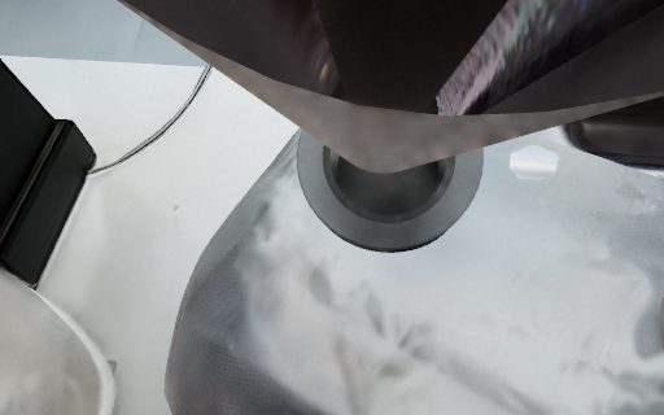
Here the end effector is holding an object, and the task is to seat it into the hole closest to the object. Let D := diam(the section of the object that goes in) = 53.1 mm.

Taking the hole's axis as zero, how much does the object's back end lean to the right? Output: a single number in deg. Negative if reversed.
1

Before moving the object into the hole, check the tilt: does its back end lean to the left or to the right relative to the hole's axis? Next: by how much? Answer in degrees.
Right, 1°

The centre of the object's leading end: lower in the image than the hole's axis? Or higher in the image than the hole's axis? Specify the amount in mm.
Higher, 17.5 mm

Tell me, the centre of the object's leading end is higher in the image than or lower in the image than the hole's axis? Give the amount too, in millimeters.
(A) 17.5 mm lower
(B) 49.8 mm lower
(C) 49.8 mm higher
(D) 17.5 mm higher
D

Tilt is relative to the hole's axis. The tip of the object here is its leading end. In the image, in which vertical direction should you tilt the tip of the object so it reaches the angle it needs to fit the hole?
Down

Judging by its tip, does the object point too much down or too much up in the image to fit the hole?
up
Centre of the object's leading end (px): x=383, y=116
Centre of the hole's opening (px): x=387, y=156
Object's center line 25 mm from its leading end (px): x=385, y=107
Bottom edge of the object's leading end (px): x=384, y=173
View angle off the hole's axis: 12°

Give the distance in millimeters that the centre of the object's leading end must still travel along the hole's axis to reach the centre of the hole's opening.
Unclear from nearly end-on: roughly 0 to 14 mm. A look from the side would help.
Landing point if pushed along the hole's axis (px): x=383, y=120
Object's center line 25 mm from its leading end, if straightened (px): x=383, y=97
